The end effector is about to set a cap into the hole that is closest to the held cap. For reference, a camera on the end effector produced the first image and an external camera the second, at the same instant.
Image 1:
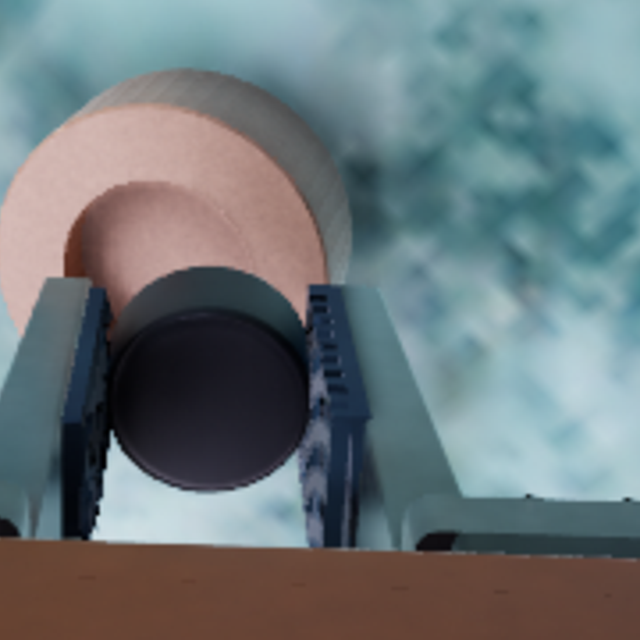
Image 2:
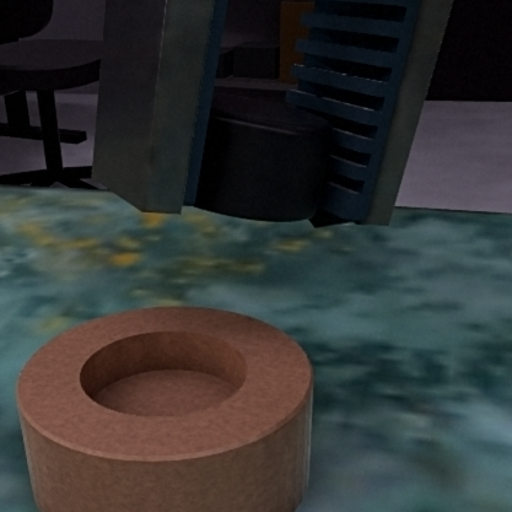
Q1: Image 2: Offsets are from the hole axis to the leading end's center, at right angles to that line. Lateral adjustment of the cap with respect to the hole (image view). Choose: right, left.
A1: Left
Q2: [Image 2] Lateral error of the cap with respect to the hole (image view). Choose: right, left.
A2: Right
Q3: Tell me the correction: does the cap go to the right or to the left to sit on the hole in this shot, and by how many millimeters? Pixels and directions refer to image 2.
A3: To the left, 13.0 millimeters
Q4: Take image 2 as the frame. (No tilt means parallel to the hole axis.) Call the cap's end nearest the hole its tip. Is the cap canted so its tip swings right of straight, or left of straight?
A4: Left
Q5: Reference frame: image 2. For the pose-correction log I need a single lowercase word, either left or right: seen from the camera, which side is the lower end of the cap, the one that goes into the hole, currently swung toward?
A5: left
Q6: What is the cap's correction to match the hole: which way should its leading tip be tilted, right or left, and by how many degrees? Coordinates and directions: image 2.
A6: Right, 13 degrees
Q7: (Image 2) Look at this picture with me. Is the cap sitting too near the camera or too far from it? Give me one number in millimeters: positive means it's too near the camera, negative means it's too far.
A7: -6.7 mm
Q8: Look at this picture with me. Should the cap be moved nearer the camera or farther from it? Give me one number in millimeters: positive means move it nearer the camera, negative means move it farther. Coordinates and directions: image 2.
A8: +6.7 mm
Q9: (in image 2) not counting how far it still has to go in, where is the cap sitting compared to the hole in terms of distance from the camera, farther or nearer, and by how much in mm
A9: farther, 6.7 mm
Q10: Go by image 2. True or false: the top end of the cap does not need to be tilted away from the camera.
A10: True
